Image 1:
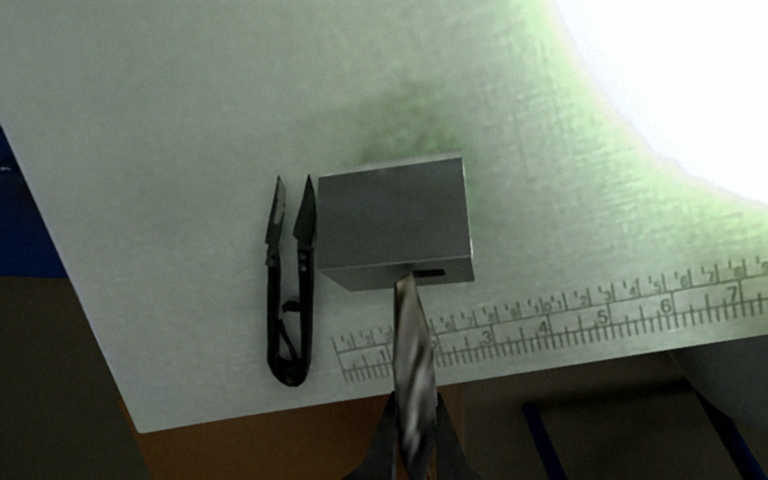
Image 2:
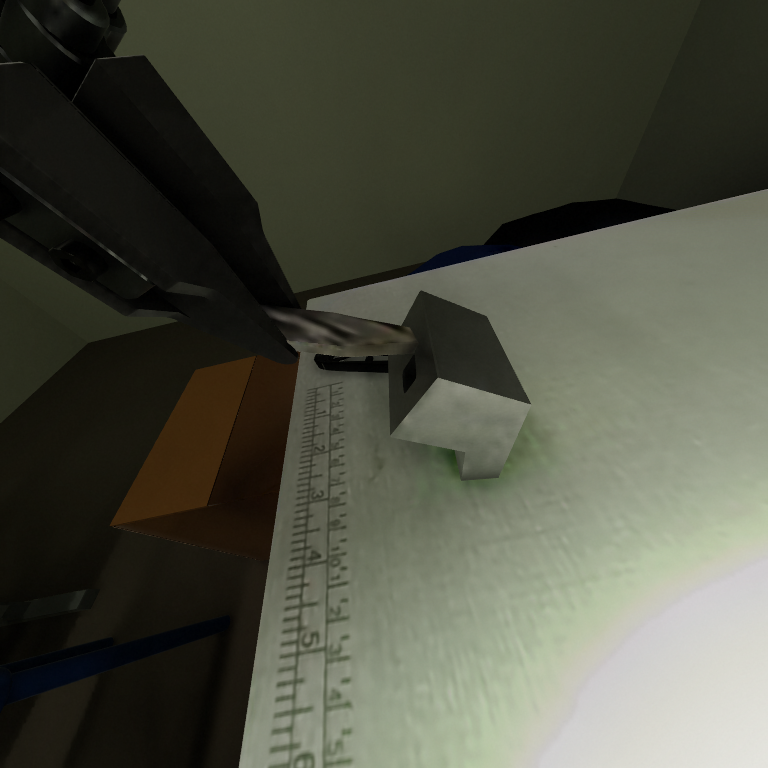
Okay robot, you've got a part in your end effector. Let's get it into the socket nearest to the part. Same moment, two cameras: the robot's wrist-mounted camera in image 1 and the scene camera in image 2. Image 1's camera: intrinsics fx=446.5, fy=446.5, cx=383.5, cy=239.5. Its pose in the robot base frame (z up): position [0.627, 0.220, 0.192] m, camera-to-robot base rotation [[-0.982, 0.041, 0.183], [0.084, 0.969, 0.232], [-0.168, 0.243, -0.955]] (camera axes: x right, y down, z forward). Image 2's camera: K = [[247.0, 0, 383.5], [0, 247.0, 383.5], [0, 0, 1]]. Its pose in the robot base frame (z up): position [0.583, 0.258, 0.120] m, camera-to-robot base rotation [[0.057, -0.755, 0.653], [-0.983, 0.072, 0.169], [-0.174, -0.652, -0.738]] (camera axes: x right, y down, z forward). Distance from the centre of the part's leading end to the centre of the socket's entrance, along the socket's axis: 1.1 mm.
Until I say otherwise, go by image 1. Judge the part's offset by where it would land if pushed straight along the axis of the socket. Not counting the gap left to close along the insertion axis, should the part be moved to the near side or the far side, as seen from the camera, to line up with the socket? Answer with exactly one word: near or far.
far
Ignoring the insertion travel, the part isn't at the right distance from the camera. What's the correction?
Move it farther from the camera.
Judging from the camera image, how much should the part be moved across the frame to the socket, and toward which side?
6 mm toward the right
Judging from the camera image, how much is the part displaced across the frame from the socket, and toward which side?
6 mm toward the left
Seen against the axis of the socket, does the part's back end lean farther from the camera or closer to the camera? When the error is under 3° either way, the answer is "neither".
Farther
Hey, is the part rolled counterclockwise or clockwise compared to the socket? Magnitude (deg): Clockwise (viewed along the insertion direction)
Clockwise, 17°
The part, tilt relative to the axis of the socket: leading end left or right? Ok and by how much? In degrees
Right, 1°
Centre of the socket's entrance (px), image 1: (427, 273)
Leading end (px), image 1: (407, 271)
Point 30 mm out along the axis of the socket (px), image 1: (434, 374)
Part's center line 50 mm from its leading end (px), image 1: (415, 447)
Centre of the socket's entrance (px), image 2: (409, 374)
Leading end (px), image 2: (416, 345)
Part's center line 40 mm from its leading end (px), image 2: (288, 327)
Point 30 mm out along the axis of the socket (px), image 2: (317, 348)
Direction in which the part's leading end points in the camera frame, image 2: [0.99, 0.13, 0.08]
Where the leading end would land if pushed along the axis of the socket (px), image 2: (419, 346)
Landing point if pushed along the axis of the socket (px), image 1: (407, 268)
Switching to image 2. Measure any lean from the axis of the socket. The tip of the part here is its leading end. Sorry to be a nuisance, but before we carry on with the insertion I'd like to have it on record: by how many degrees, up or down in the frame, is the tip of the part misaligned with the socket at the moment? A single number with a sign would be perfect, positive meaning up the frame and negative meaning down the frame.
+9°
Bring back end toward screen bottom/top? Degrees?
Toward screen top, 9°
